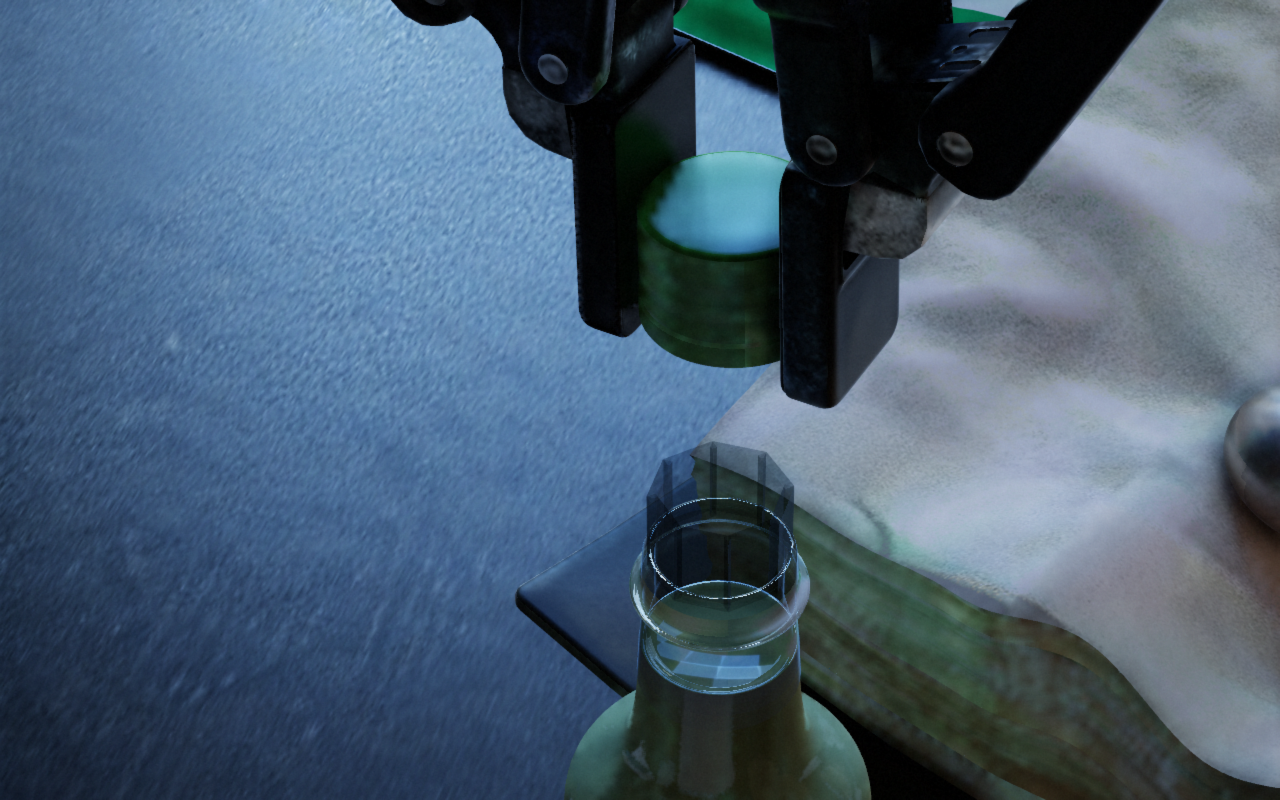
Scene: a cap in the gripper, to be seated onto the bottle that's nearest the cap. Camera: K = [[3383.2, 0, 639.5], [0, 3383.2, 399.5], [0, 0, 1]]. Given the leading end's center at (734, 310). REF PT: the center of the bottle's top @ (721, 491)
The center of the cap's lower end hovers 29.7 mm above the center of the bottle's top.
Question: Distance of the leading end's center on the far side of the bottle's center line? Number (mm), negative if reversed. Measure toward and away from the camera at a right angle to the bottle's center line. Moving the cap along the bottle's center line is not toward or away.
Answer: 4
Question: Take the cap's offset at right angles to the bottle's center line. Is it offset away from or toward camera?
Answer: Away
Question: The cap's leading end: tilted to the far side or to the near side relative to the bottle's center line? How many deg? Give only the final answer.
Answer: 4° to the near side
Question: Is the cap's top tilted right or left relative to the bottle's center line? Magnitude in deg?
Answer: 1° left
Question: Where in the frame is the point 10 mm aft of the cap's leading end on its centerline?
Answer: (733, 250)
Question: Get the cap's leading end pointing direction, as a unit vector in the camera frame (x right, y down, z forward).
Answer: [0.03, 0.78, 0.62]
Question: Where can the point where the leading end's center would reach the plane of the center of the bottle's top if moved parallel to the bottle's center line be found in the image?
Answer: (732, 471)
